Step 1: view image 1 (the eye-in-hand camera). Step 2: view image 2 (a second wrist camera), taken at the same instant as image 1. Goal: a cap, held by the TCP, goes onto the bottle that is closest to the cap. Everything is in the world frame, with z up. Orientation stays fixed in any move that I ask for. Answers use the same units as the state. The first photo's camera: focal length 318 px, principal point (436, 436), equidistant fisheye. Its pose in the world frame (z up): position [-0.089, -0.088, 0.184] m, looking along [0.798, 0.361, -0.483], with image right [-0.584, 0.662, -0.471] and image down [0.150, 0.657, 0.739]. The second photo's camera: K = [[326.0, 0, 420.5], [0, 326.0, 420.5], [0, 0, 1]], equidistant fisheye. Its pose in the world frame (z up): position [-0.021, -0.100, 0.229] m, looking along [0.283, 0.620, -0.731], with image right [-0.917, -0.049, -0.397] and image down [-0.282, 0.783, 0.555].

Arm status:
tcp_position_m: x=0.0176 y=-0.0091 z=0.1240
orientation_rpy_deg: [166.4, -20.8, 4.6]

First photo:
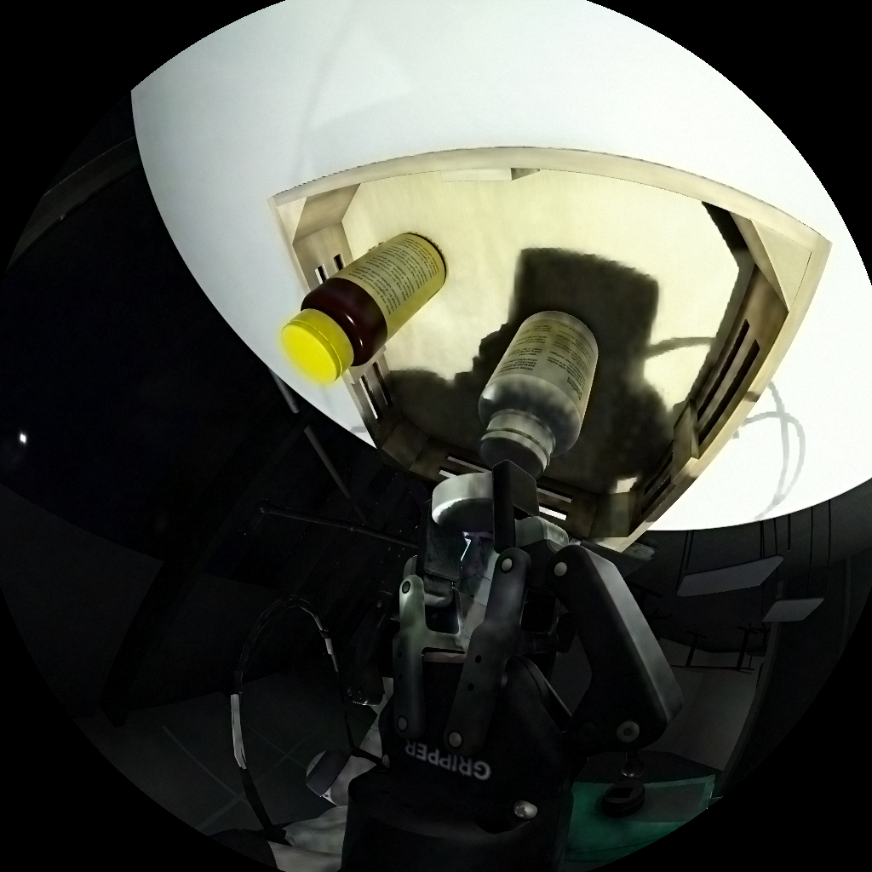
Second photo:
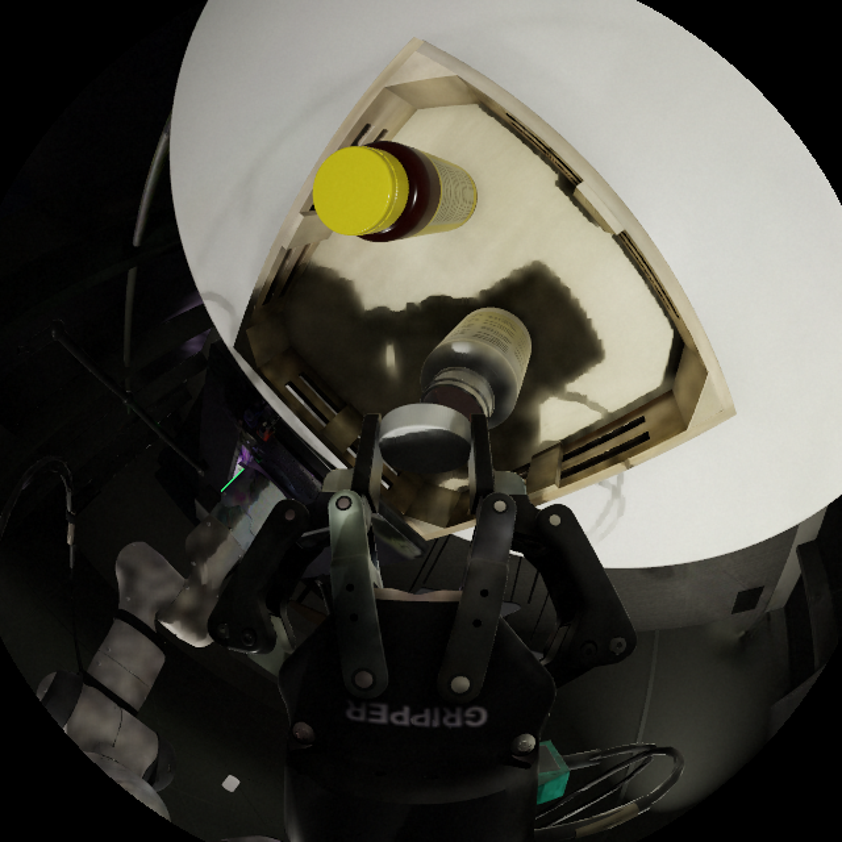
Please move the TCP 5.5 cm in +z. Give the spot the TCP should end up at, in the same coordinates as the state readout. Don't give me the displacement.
x=0.0176 y=-0.0091 z=0.1790
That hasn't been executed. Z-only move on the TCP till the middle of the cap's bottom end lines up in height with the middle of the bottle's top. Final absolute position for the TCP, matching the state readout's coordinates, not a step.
x=0.0176 y=-0.0091 z=0.1002
